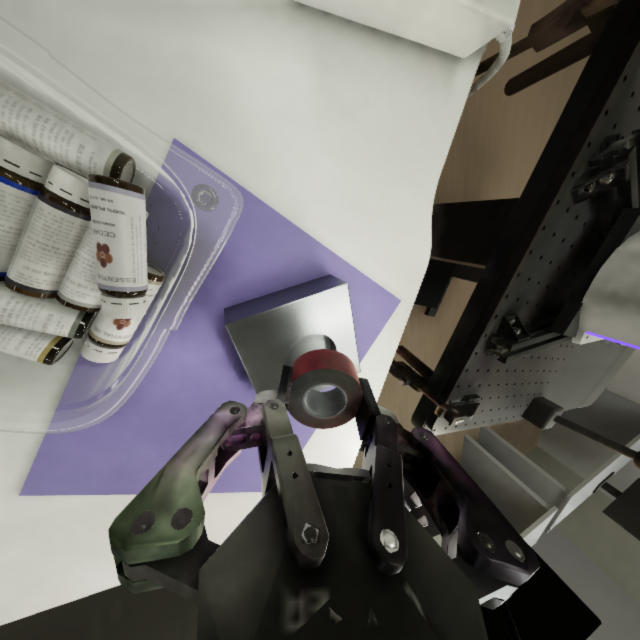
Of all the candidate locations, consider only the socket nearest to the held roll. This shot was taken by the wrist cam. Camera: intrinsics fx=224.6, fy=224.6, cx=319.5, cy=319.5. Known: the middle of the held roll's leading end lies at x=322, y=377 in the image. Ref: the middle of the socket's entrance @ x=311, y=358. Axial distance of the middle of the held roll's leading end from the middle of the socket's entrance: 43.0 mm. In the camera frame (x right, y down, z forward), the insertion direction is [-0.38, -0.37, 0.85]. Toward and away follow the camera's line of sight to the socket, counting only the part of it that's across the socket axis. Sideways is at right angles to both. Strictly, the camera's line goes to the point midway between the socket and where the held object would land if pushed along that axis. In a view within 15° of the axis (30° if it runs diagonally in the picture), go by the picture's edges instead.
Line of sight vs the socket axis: 38 deg
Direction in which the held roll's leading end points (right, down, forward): [-0.04, -0.40, 0.92]
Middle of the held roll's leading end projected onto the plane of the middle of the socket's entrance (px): x=304, y=350
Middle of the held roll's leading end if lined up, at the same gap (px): x=330, y=386
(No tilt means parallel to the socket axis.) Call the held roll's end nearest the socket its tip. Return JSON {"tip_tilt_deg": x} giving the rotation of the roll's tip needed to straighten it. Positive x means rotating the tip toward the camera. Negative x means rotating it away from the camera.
{"tip_tilt_deg": 9}
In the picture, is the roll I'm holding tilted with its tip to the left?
No
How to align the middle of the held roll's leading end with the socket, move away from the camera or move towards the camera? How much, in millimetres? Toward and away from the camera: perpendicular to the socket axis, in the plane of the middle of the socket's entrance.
Away, 13 mm
